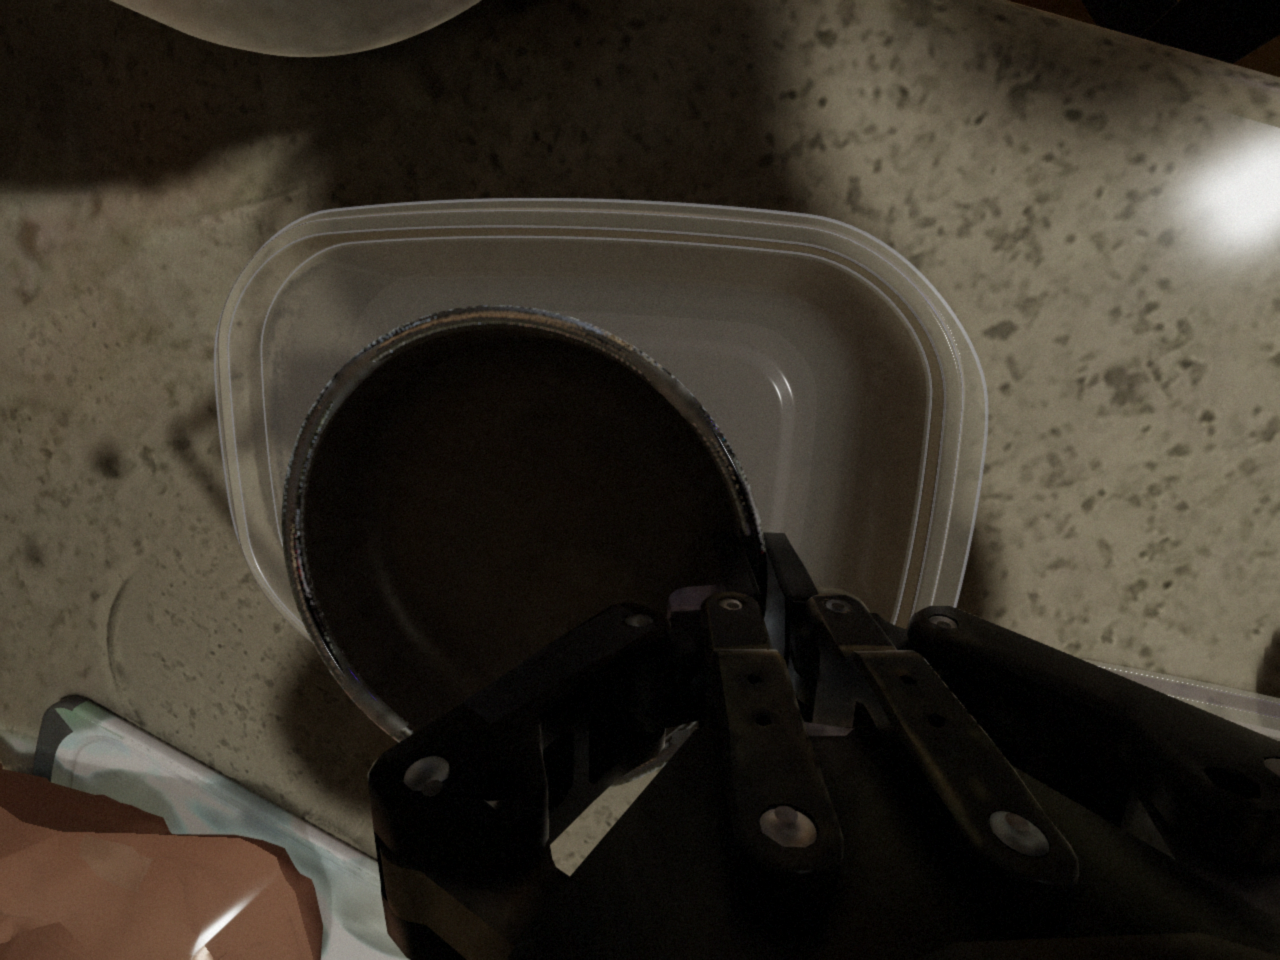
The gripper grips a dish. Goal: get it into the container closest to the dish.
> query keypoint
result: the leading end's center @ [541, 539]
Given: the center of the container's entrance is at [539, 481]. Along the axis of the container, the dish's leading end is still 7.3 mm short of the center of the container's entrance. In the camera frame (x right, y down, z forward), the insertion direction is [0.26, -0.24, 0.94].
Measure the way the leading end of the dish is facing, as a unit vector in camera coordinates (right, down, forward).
[0.21, -0.23, 0.95]

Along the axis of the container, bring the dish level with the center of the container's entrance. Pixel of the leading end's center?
[550, 531]

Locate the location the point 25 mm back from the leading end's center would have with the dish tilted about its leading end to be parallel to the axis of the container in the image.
[503, 570]

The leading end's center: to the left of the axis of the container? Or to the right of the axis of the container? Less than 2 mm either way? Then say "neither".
right

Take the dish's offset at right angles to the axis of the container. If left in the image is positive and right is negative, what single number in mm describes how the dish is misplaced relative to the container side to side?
-3.3 mm

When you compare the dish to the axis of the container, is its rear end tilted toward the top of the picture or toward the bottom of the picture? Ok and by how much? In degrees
up, 1 degree

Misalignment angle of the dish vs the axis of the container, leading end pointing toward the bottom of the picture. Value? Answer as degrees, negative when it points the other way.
1

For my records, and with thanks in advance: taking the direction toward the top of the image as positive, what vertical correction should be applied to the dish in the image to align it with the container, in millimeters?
+15.9 mm

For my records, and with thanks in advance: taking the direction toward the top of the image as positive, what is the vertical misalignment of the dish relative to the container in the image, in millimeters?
-15.9 mm

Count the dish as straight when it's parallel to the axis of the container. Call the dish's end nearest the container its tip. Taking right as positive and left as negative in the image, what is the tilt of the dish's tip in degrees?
-3°

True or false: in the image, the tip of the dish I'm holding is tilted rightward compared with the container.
False

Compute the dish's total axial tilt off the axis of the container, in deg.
3 degrees
